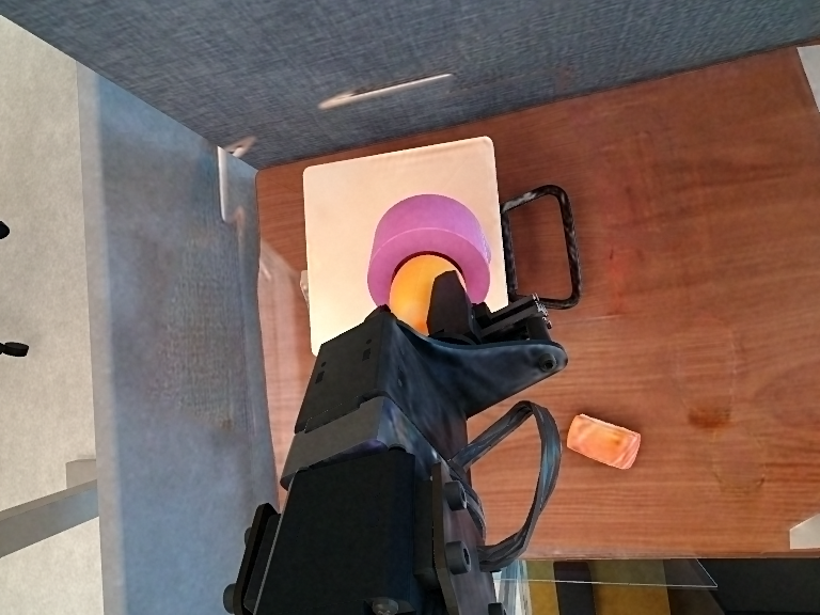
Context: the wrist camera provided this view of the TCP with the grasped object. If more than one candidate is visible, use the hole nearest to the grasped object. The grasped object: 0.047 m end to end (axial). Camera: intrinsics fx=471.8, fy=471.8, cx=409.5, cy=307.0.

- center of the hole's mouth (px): (428, 283)
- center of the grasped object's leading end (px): (429, 290)
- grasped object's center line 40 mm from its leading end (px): (417, 317)
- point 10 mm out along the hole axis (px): (428, 294)
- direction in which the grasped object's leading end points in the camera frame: [0.17, -0.32, 0.93]
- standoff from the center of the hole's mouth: 6 mm
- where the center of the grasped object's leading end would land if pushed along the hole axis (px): (429, 283)
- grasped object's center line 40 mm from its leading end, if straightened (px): (429, 344)
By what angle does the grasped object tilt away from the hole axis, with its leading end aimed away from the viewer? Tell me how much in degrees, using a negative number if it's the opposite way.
18
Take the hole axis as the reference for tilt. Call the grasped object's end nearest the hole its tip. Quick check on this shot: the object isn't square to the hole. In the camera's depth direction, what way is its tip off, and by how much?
Away from the camera, 18°
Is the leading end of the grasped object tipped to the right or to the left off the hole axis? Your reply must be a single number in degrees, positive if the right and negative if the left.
8
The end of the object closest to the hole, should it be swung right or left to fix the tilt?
It should be swung left.
